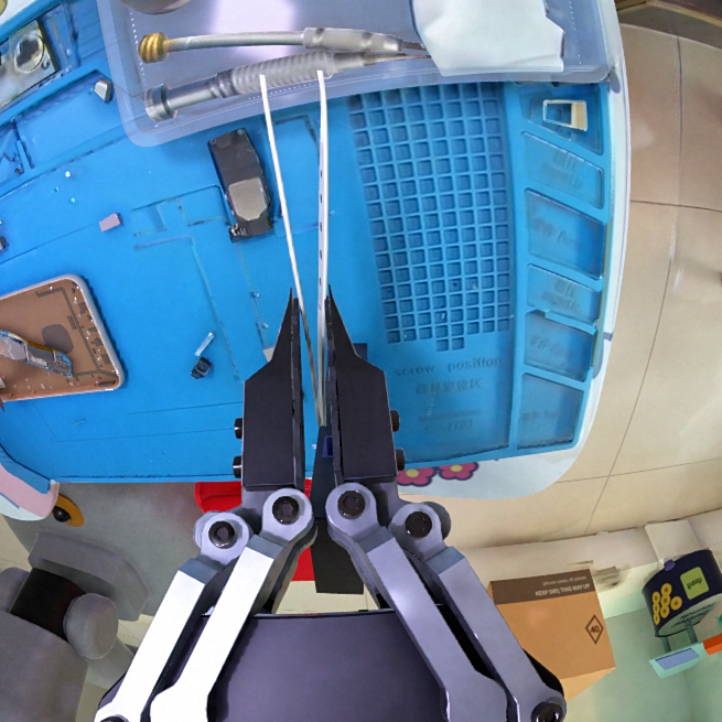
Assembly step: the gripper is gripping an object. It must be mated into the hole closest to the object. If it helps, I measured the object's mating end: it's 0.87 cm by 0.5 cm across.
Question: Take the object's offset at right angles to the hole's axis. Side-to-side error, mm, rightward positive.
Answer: -3.6 mm
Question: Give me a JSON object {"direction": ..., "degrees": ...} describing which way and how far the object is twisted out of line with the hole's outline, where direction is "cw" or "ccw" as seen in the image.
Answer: {"direction": "ccw", "degrees": 12.0}
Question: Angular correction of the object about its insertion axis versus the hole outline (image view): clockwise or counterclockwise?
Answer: clockwise
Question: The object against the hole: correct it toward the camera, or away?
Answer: toward the camera
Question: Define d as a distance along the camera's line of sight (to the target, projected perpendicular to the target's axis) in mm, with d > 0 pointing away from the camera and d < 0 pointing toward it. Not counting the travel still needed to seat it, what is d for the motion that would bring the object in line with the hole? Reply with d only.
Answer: -1.5
